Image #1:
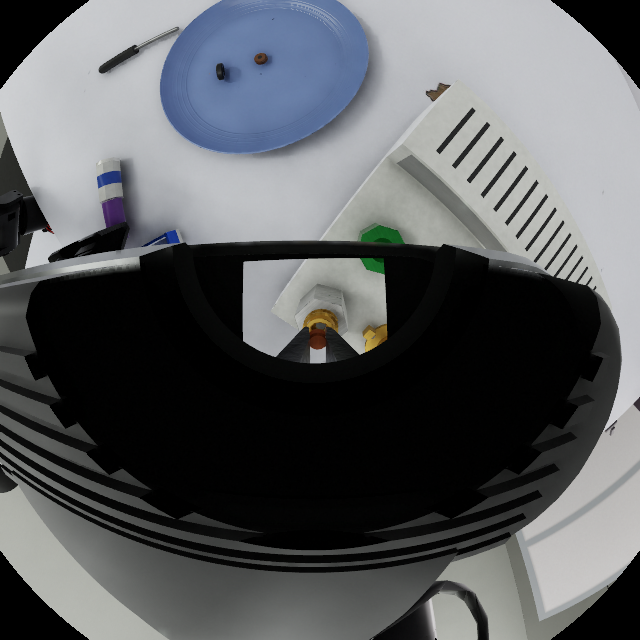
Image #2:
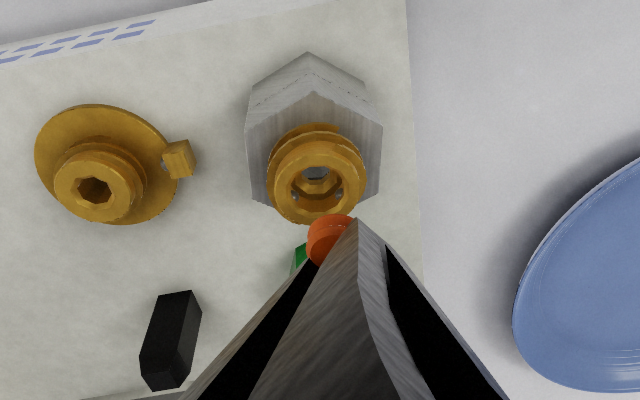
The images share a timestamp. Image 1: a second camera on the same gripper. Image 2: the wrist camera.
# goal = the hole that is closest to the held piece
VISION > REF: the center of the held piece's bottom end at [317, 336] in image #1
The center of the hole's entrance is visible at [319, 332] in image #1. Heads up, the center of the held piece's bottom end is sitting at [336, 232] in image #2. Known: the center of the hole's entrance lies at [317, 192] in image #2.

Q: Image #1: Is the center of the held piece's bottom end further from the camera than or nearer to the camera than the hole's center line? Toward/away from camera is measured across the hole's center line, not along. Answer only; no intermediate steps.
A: Nearer

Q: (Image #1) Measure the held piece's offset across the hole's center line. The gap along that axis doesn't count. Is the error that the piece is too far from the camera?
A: No

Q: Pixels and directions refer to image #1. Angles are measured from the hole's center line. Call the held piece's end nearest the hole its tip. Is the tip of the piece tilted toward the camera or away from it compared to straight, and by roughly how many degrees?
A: Toward the camera, 3.9°

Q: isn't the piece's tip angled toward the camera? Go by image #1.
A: yes

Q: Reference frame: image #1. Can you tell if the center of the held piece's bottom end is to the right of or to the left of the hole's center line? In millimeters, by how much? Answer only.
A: 1.1 mm left

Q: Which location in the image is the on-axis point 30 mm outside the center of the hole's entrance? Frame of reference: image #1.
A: [316, 357]

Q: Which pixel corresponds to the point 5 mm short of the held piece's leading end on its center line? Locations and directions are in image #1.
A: [317, 340]

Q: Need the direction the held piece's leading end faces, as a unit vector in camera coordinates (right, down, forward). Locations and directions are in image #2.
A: [0.05, -0.56, 0.82]

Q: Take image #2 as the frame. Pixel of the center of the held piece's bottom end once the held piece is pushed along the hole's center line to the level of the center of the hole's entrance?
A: [331, 200]

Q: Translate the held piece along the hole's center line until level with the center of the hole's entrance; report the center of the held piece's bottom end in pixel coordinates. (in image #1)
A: [319, 326]
